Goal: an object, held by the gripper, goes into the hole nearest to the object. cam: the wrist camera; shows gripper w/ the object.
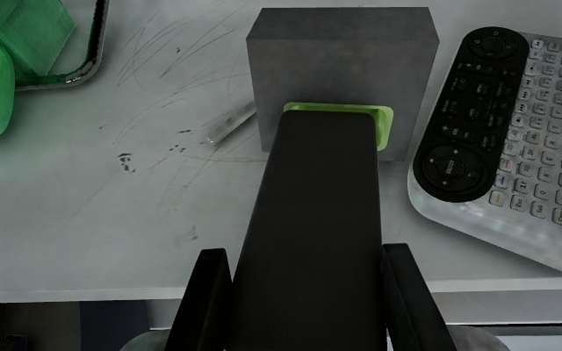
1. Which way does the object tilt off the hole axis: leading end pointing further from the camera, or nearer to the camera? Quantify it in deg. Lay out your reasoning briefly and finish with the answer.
Leading end at [327, 127]
50 mm back along its center line: [318, 205]
If it were straight, that would be at [317, 206]
The difference has a component of 1.5 px nearer to the camera
At about 1.53 px/mm, that's 1.5 / 1.53 = 1.0 mm
Its rear end leans asin(1.0 / 50) = 1° that way, so its leading end points further from the camera
Answer: Further, 1°

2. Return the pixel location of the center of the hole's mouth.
[335, 127]

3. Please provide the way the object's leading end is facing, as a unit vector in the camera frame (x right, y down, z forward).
[0.17, -0.72, 0.68]

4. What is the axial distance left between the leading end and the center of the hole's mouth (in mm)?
1.0 mm

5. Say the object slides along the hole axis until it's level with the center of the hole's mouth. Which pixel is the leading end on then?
[327, 126]

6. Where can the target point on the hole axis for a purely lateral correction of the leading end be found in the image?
[335, 128]
